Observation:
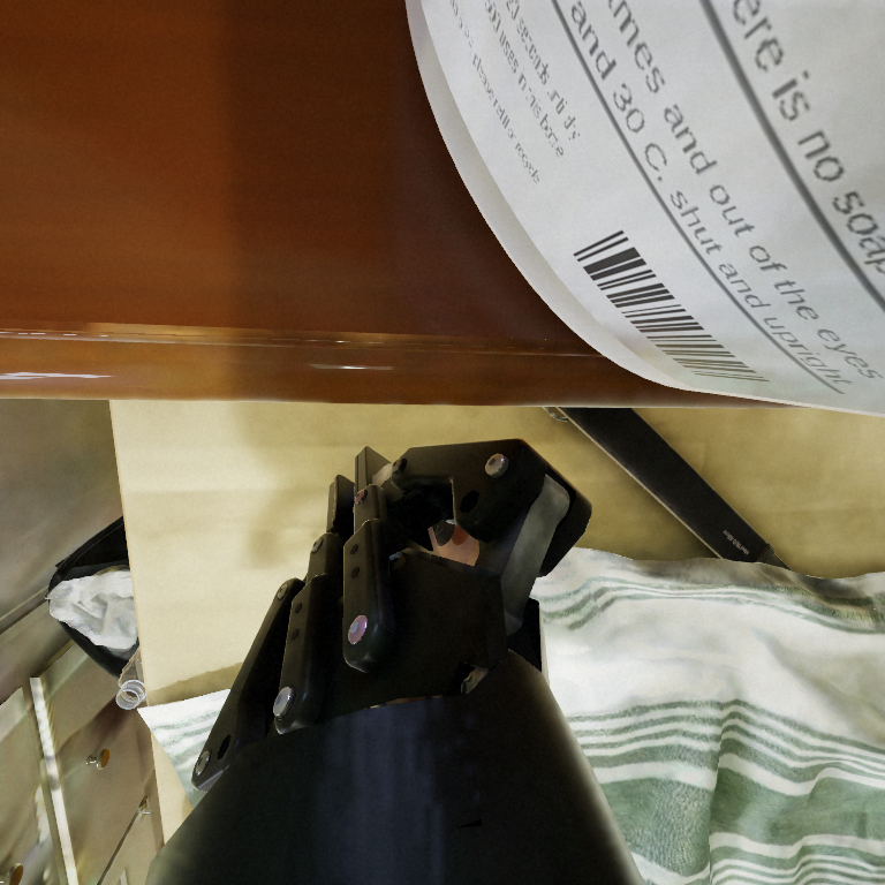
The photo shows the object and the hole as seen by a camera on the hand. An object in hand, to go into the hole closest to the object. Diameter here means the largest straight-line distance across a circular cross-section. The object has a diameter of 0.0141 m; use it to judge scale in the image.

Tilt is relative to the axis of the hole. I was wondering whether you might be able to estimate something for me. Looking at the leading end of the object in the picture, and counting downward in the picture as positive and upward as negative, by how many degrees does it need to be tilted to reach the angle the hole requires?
-11°

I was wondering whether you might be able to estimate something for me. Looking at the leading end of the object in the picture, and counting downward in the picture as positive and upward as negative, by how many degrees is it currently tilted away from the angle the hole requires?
+11°

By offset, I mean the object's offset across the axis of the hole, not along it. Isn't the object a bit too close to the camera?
No

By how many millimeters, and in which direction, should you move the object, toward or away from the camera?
3.6 mm toward the camera

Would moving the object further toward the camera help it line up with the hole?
Yes

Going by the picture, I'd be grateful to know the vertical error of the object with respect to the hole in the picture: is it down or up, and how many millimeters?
Down, 4.4 mm

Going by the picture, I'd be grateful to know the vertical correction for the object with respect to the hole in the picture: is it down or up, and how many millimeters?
Up, 4.4 mm

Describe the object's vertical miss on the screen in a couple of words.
Too far down
